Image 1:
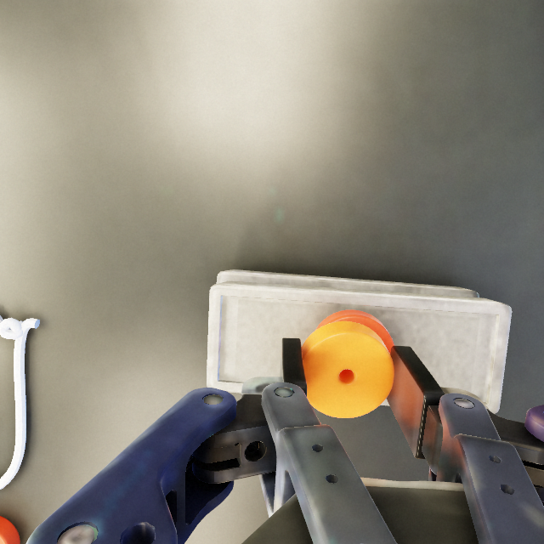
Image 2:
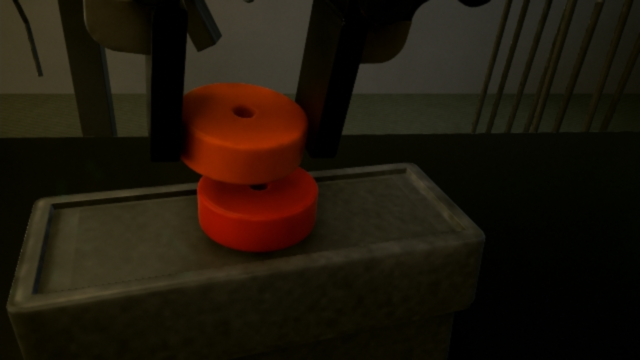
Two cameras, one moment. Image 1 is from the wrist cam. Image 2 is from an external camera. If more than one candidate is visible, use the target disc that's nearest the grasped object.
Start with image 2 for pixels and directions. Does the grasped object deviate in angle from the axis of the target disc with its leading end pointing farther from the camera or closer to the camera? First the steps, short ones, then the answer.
Leading end at (240, 148)
10 mm back along its center line: (243, 116)
If it were straight, that would be at (239, 114)
The difference has a component of 1.6 px closer to the camera
At about 1.54 px/mm, that's 1.6 / 1.54 = 1.0 mm
Its tail end leans asin(1.0 / 10) = 6° that way, so its leading end points farther from the camera
Answer: farther

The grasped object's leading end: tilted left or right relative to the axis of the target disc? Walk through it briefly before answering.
Leading end at (240, 148)
10 mm back along its center line: (243, 116)
If it were straight, that would be at (239, 114)
The difference has a component of 4.1 px right
At about 3.9 px/mm, that's 4.1 / 3.9 = 1.1 mm
Its tail end leans asin(1.1 / 10) = 6° that way, so its leading end points left
Answer: left

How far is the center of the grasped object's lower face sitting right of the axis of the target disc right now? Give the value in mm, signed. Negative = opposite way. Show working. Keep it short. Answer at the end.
Leading end at (240, 148), target disc at (258, 183)
Gap along the axis ≈ 11.0 mm
Pushed straight on, it lands at (240, 183)
Its miss has a component of 18.3 px left
Scale that way ≈ 3.58 px/mm
Offset = 18.3 / 3.58 = 5.1 mm
Answer: -5.1

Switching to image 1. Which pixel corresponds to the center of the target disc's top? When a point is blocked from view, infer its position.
(353, 356)

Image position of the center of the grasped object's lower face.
(342, 362)

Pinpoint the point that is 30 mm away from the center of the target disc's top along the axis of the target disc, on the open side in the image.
(360, 385)

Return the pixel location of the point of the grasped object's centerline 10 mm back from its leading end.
(346, 375)

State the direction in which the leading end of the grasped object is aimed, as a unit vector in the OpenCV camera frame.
[0.01, -0.26, 0.97]

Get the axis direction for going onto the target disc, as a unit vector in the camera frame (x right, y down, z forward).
[0.09, -0.13, 0.99]

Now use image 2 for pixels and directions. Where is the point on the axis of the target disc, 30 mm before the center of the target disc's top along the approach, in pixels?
(259, 81)

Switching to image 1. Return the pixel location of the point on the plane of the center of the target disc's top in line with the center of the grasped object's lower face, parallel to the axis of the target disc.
(340, 353)
